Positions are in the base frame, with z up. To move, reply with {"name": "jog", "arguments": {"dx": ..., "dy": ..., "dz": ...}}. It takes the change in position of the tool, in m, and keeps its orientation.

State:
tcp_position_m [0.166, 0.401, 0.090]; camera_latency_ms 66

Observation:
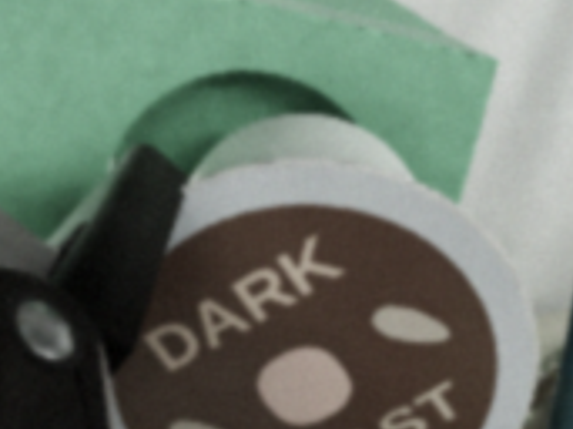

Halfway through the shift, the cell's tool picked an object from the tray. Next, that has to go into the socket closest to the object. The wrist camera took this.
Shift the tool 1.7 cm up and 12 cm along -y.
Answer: {"name": "jog", "arguments": {"dx": 0.000, "dy": -0.120, "dz": 0.017}}
